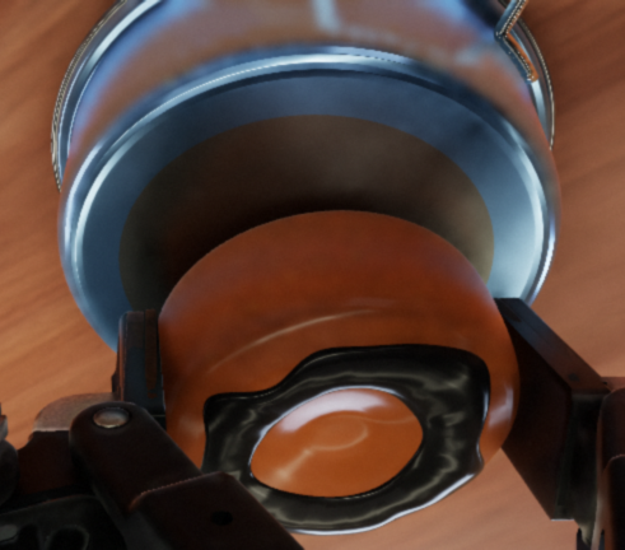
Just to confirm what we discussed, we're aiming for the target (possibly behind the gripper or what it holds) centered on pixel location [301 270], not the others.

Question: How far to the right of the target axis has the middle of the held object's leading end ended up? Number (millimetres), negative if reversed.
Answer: +2

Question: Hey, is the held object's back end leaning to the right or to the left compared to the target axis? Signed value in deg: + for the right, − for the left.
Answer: +6

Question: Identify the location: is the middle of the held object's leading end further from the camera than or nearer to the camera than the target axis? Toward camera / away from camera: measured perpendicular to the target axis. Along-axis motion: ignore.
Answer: further
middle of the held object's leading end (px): (316,332)
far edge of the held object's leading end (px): (323,432)
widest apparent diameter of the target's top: 493 px
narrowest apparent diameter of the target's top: 361 px
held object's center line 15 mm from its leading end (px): (330,396)
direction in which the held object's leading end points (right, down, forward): [-0.01, -0.67, 0.74]
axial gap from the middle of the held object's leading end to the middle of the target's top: 6 mm
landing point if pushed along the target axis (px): (314,307)
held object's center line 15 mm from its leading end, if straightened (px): (321,397)
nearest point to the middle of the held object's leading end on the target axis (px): (302,295)
